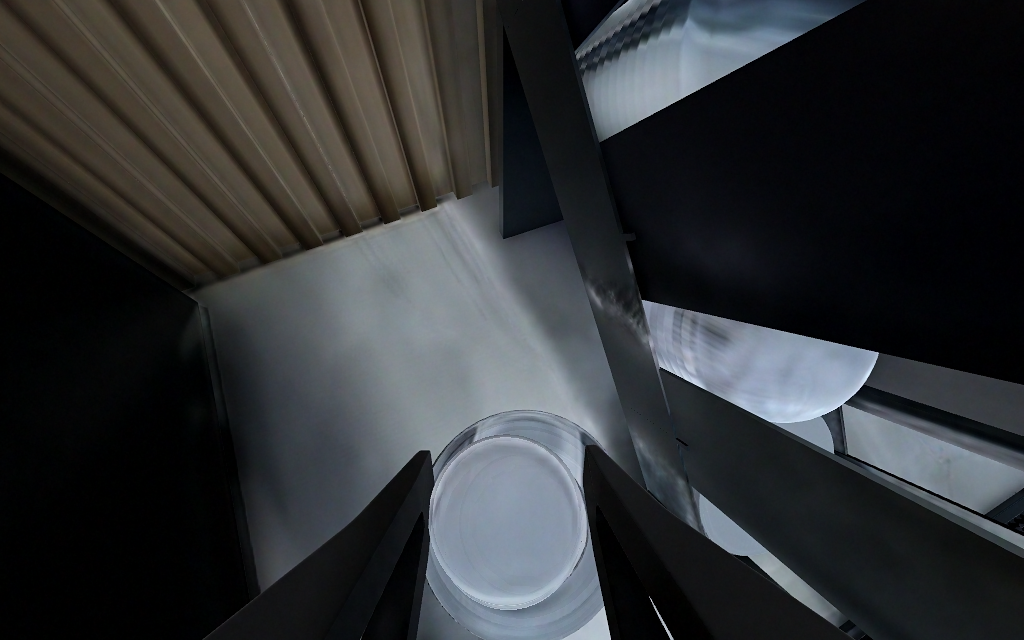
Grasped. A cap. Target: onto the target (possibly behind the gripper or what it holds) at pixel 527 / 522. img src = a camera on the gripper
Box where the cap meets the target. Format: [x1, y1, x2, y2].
[420, 350, 710, 640]
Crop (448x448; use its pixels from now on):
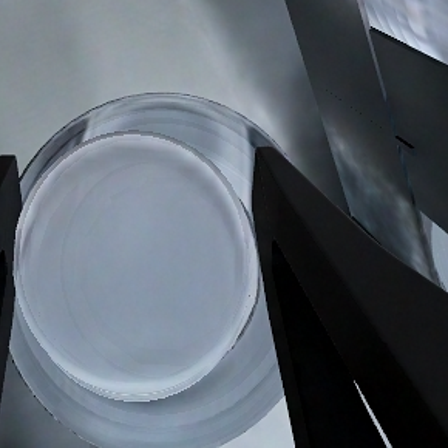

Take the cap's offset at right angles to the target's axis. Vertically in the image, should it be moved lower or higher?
Lower

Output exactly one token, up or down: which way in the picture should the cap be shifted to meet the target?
down

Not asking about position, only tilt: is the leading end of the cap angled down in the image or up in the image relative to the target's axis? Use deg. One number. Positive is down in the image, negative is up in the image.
10

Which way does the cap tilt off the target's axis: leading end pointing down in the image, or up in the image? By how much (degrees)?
Down, 10 degrees
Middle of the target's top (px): [165, 266]
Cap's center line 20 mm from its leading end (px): [139, 245]
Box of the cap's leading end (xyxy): [23, 151, 249, 401]
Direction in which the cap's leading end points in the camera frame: [-0.02, 0.56, 0.83]
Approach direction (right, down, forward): [-0.02, 0.41, 0.91]

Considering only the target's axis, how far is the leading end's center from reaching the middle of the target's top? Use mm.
Can't tell exactly when looking along the axis: about 0 to 12 mm. A look from the side would help.
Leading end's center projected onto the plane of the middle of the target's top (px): [137, 262]
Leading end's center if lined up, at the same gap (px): [166, 267]
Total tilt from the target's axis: 10 degrees
